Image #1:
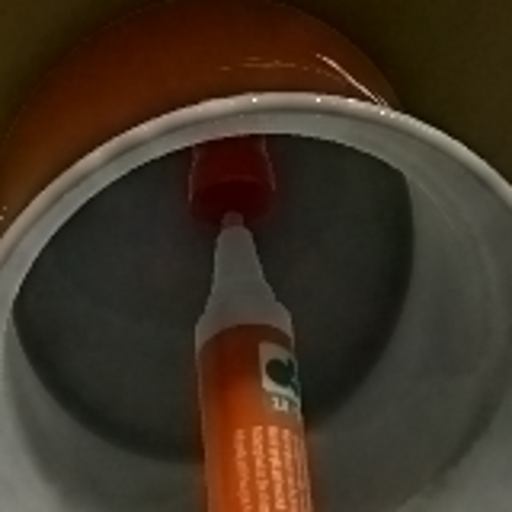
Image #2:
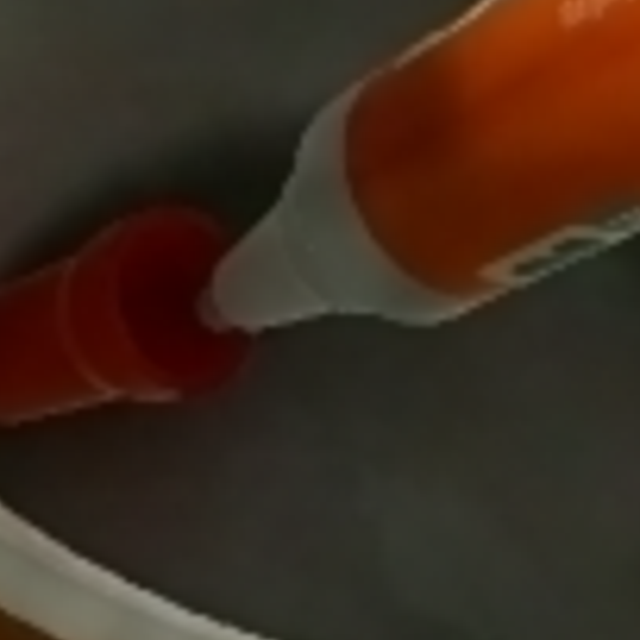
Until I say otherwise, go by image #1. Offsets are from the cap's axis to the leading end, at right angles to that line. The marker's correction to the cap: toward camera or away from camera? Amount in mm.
Toward camera, 2 mm.

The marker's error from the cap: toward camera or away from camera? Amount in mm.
Away from camera, 2 mm.

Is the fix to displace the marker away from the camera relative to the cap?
No

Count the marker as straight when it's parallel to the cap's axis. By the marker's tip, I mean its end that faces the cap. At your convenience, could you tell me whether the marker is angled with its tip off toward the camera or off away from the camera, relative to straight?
Away

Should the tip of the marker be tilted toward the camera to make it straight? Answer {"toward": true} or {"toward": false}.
{"toward": true}

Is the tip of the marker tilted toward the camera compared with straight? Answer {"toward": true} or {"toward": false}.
{"toward": false}

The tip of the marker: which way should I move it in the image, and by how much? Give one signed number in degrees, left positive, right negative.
-1.7°

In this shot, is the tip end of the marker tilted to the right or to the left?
It's tilted to the left.
